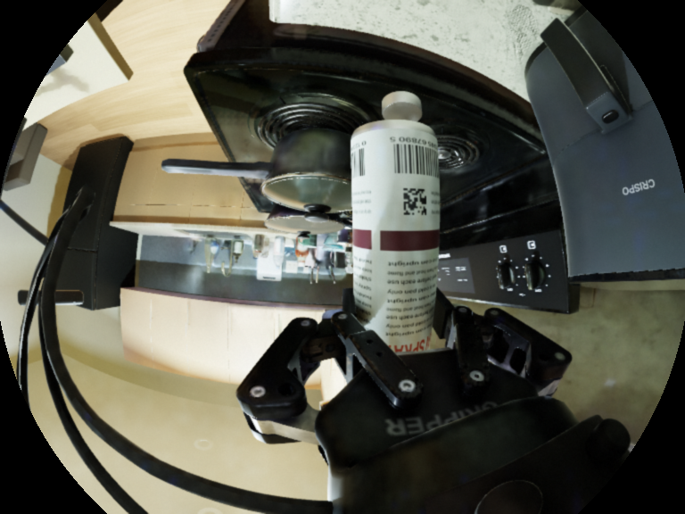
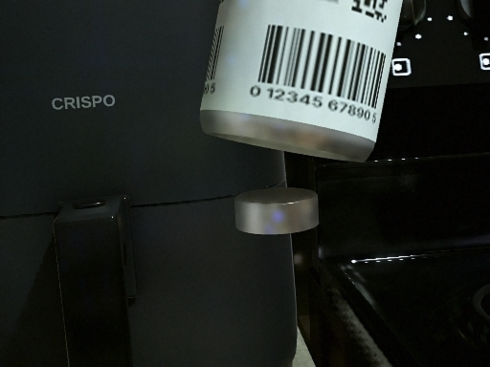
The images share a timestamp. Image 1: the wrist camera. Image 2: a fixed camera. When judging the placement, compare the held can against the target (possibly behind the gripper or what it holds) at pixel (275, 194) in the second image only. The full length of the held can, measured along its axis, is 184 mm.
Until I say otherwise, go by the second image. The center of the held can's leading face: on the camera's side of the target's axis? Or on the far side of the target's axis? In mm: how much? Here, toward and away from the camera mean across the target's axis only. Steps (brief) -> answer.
The second image: leading end at (283,147), target at (275,194)
The first image: leading end at (393,133), target at (402,114)
Let g be the gap along the axis, d the offset away from the second image's camera, and s the offset to the right in the second image
s ≈ 3.0 mm
In the second image it looks 13.9 mm out along the axis: 0.98 g + 0.18 d = 13.9
In the first image it looks -6.1 mm across the axis (right is positive): 0.84 d - 0.54 s = -6.1
Solving: g = 15.2 mm, d = -5.3 mm
=> camera's side, 5.3 mm
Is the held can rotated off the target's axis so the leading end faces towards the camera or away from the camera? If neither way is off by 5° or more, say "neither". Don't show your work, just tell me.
towards
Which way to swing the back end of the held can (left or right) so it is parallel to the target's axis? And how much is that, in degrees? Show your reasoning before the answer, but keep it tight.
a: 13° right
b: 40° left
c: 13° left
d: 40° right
Leading end at (283,147)
30 mm back along its center line: (301,48)
If it were straight, that would be at (278,45)
The difference has a component of 23.7 px right
At about 3.39 px/mm, that's 23.7 / 3.39 = 7.0 mm
Its back end leans asin(7.0 / 30) = 13° that way, so its leading end points left
=> c
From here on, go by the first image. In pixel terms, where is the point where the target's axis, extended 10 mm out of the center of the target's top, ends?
(403,126)
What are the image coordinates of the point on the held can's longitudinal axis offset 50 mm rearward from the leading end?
(396,213)
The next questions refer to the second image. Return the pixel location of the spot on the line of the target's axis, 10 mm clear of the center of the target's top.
(274,162)
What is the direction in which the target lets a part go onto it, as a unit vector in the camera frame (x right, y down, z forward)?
[0.06, 0.98, 0.16]
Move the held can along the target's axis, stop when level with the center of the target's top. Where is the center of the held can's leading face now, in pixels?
(285,197)
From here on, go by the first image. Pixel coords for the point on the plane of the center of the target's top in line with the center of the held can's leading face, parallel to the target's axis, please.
(392,114)
